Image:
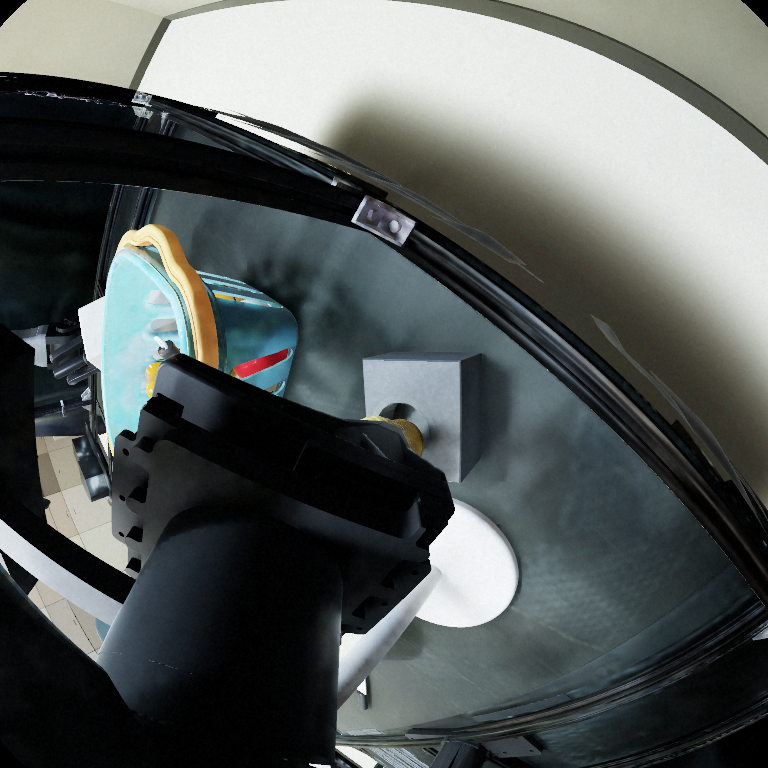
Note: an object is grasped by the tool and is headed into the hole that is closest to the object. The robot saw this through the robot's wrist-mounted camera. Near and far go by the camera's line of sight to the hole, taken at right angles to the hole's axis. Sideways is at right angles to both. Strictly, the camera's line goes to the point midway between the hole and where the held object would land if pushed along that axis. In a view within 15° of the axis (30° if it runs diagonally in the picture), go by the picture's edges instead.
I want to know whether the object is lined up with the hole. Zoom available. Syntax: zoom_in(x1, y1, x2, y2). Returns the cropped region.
zoom_in(310, 350, 460, 500)
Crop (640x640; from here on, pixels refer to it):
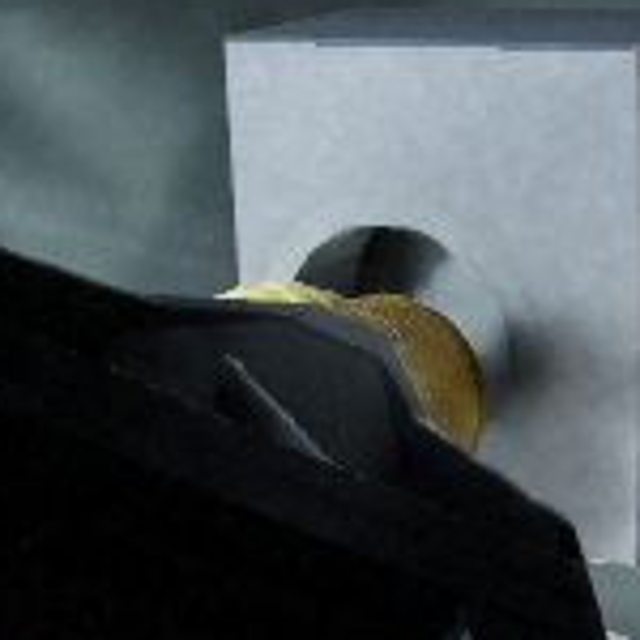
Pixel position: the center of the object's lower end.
(417, 388)
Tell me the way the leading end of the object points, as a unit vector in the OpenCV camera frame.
[0.67, -0.08, 0.74]
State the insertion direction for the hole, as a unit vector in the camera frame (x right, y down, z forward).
[0.52, -0.18, 0.84]
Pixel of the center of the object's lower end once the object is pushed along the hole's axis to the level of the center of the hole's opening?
(426, 383)
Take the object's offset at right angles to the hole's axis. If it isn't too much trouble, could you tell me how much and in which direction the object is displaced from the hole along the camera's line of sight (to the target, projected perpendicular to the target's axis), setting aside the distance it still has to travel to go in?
2 mm toward the camera
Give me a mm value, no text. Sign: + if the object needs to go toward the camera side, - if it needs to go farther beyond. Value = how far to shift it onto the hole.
-2
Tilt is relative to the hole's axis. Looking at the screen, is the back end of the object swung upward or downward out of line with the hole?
upward
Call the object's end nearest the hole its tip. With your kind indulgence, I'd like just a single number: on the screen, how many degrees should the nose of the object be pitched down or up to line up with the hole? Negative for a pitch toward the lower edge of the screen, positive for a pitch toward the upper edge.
+10.6°
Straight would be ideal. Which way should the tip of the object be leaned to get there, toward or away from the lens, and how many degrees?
Away from the lens, 5.7°
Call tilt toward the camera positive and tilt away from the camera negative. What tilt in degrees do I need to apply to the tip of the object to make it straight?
-5.7°
